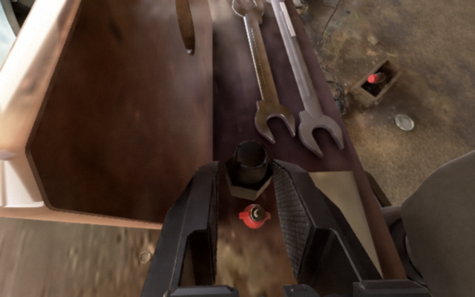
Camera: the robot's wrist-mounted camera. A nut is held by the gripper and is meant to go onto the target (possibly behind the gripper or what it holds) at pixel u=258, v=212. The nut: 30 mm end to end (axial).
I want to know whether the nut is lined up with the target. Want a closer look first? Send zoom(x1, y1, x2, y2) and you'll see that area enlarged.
zoom(200, 130, 300, 230)
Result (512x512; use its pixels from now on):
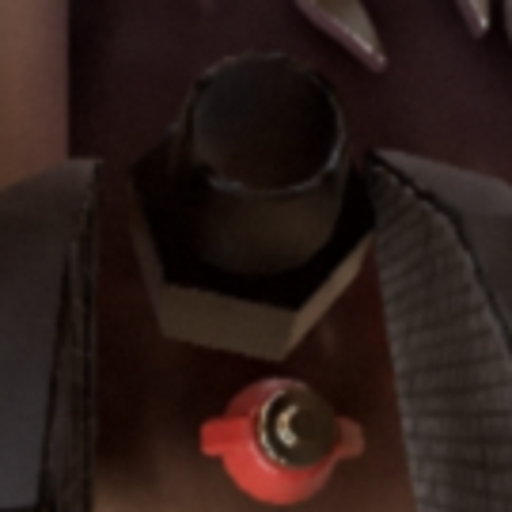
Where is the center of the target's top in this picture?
(302, 424)
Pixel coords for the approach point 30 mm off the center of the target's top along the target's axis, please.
(347, 392)
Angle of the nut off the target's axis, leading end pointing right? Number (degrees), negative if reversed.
+2.1
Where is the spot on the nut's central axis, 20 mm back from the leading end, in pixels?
(256, 174)
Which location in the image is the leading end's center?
(240, 255)
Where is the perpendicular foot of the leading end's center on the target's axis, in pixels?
(359, 385)
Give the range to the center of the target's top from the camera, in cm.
15.3 cm
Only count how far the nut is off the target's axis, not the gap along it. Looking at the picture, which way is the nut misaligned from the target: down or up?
Up
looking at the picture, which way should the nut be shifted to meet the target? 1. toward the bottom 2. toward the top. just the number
1
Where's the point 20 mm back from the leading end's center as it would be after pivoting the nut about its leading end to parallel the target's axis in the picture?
(265, 199)
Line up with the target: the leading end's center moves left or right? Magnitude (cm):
right, 1.23 cm
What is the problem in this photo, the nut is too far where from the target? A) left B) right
A
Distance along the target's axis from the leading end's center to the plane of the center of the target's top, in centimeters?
Unclear when looking along the axis: probably 3.30 to 5.00 cm. A look from the side would settle it.
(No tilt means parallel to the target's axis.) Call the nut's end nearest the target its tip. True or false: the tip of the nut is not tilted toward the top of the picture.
True
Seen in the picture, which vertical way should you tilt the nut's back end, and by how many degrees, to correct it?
Down, 7.0°
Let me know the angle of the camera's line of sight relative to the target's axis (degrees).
11.6°
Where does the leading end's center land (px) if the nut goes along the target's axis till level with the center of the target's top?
(211, 321)
